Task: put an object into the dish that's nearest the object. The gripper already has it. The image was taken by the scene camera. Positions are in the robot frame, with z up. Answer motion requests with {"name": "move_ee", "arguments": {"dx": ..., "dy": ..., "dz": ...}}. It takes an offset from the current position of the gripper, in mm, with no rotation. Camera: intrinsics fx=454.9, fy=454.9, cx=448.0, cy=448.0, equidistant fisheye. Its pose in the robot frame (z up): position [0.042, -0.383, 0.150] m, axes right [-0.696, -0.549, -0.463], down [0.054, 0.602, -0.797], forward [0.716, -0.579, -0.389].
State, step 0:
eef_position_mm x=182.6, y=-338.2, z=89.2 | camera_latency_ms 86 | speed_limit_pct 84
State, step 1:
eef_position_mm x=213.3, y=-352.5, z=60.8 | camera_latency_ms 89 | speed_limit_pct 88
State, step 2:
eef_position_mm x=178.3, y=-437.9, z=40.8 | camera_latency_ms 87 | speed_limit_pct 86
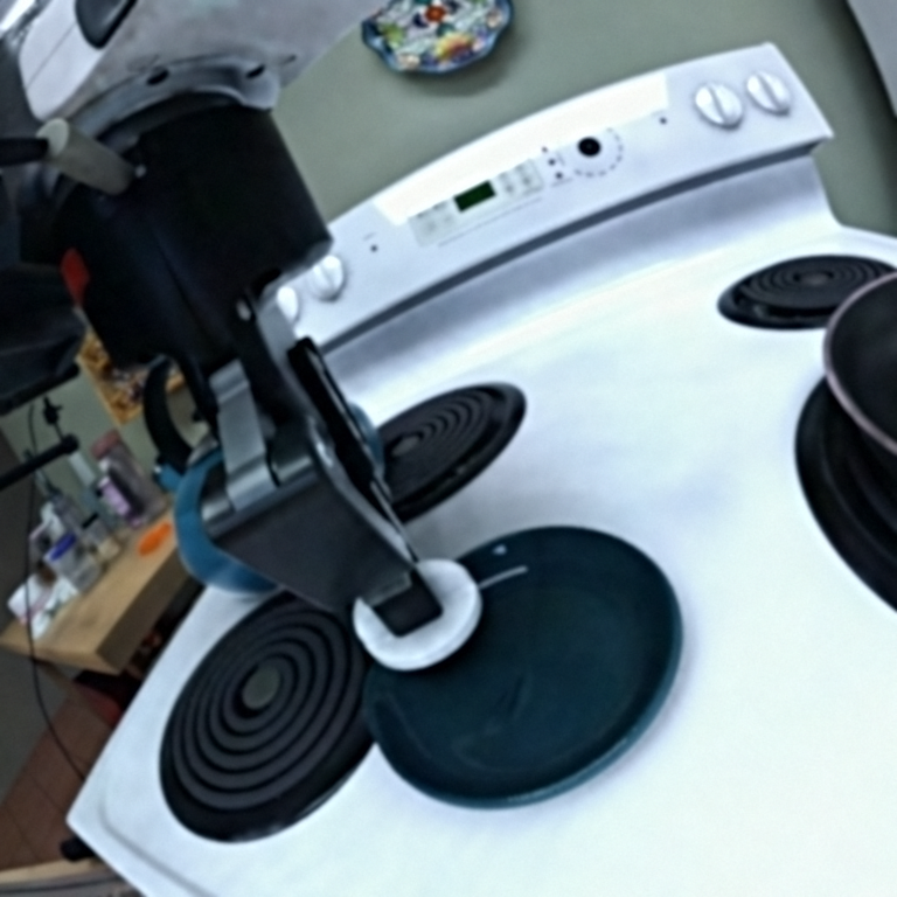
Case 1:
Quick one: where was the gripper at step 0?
x=182.6, y=-338.2, z=89.2

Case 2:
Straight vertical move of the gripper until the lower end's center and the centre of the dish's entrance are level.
{"name": "move_ee", "arguments": {"dx": 0.0, "dy": 0.0, "dz": -10.5}}

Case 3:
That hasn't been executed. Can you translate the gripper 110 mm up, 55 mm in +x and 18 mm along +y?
{"name": "move_ee", "arguments": {"dx": 55.0, "dy": 18.0, "dz": 110.0}}
